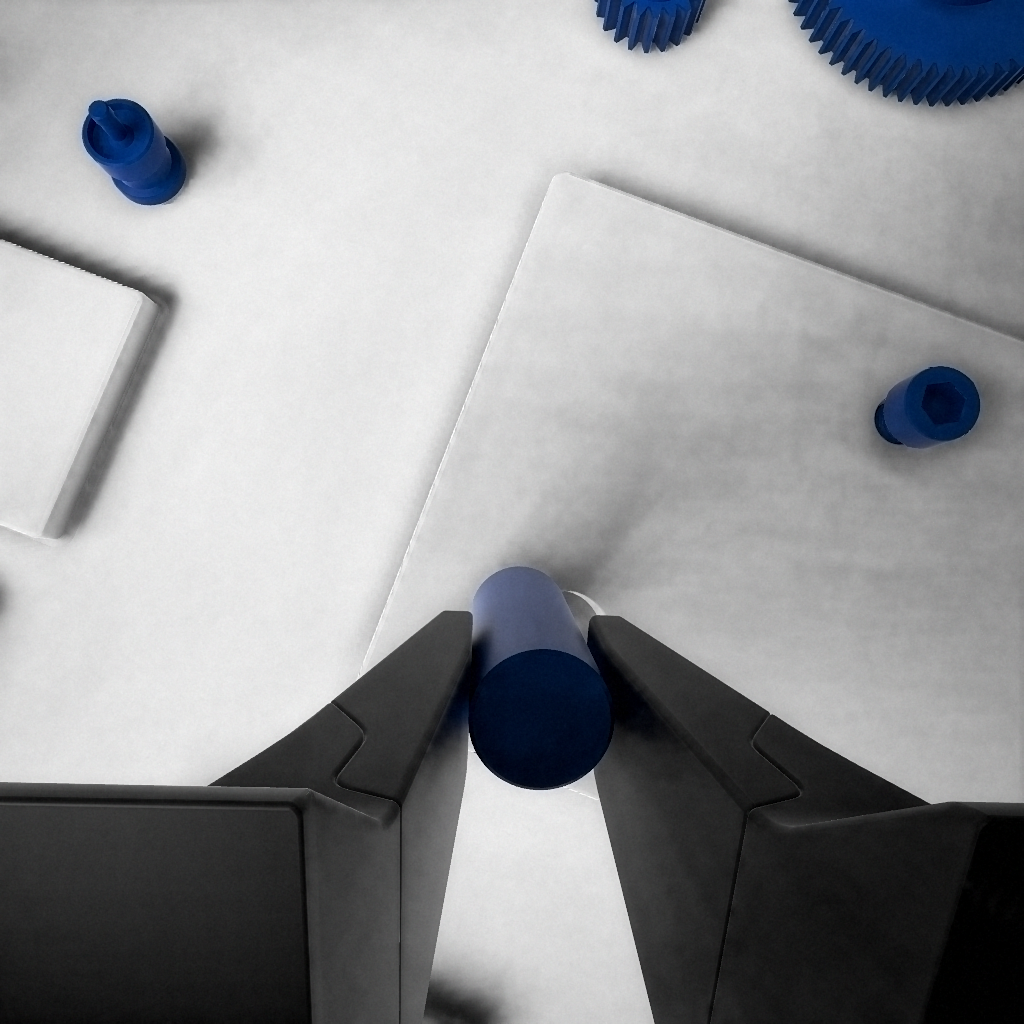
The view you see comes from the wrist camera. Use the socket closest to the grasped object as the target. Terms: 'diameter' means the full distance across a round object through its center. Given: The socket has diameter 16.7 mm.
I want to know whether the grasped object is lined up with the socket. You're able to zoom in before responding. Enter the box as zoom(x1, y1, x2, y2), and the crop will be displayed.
zoom(370, 490, 660, 780)
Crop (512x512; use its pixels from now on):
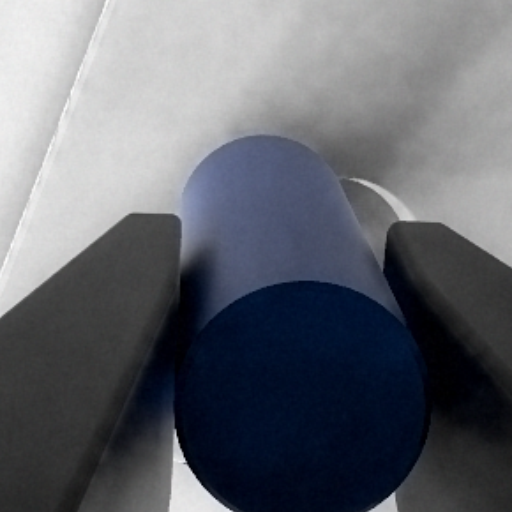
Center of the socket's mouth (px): [340, 262]
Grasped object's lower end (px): [262, 216]
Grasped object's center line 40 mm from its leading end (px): [293, 359]
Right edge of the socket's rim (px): [425, 262]
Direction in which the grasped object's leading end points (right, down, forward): [-0.04, -0.12, 0.99]
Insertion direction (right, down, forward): [-0.01, 0.09, 1.00]
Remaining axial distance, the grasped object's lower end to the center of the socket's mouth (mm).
Hard to tell from nearly end-on: about 0 to 15 mm. A side view would help.
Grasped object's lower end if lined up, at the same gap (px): [346, 266]
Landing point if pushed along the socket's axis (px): [261, 214]
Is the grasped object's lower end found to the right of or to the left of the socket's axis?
Left
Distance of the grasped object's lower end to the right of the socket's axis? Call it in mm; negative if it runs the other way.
-8
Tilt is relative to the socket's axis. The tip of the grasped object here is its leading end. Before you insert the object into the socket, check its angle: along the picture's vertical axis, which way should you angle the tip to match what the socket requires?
Down
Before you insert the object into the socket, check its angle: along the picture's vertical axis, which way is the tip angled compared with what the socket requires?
Up
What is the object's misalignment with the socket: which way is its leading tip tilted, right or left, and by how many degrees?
Left, 2 degrees
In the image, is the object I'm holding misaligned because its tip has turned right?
No
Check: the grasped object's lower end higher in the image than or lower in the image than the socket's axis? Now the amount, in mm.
Higher, 5 mm
